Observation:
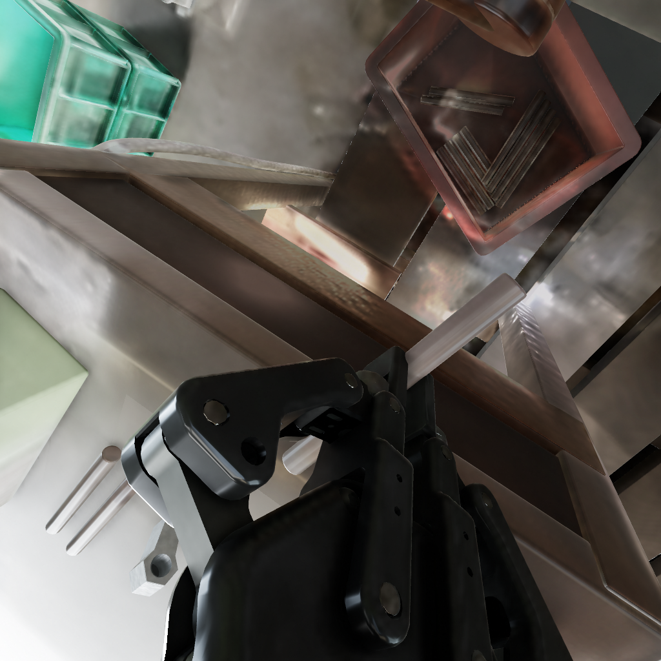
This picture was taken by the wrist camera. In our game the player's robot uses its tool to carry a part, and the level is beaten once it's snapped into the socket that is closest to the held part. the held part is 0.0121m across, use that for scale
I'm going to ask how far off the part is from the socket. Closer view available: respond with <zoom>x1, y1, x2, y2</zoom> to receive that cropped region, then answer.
<zoom>120, 380, 350, 610</zoom>
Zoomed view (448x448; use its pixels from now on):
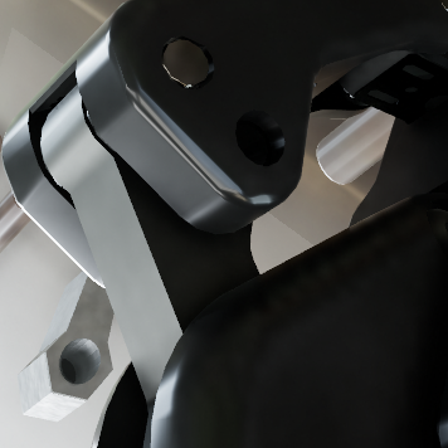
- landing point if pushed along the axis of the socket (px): [101, 344]
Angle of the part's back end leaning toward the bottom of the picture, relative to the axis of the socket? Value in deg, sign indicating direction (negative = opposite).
-7.2
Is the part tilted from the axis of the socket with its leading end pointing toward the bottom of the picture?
yes
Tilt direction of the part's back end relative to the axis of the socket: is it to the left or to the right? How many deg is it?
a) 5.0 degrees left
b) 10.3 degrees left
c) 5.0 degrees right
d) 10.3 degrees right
c
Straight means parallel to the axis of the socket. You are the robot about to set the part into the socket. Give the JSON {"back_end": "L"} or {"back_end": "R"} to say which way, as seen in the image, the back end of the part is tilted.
{"back_end": "R"}
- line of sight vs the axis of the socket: 26.6 degrees
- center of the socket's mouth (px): [80, 360]
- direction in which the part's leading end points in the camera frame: [-0.70, 0.64, 0.32]
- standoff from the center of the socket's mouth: 126.2 mm
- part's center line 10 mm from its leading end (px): [361, 140]
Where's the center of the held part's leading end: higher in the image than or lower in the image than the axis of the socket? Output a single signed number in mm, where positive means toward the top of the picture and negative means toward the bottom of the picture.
6.2
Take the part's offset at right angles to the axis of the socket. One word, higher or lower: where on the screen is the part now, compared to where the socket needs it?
higher
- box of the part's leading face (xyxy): [314, 140, 352, 186]
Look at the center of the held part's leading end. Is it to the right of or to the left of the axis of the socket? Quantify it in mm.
5.0 mm right
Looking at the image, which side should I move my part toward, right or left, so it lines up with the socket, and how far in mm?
Left, 5.0 mm
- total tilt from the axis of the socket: 8.8 degrees
